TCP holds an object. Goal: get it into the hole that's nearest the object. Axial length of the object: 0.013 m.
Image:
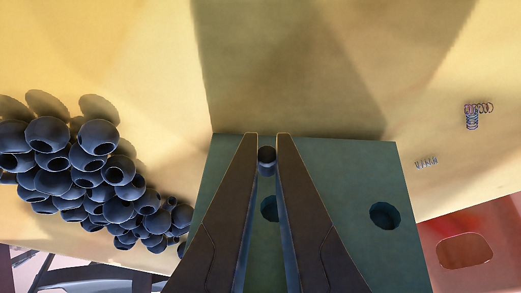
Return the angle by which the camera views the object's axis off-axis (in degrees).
22
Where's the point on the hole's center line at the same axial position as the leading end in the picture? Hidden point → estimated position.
[275, 180]
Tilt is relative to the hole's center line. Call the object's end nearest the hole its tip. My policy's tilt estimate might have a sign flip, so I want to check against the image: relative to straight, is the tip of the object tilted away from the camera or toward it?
The tip is tilted away from the camera.
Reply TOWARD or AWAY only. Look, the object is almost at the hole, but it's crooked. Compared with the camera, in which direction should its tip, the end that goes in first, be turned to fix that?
TOWARD
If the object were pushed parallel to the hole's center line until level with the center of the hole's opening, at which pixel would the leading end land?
[267, 197]
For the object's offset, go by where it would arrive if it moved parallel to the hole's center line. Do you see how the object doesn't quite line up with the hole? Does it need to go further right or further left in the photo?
It needs to go further right.
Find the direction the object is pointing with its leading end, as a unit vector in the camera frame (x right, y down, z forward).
[0.04, 0.44, 0.90]
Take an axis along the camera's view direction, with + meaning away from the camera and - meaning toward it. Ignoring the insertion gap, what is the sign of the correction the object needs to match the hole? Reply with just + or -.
-
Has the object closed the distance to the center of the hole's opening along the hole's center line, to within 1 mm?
No
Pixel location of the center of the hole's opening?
[274, 208]
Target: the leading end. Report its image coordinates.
[267, 167]
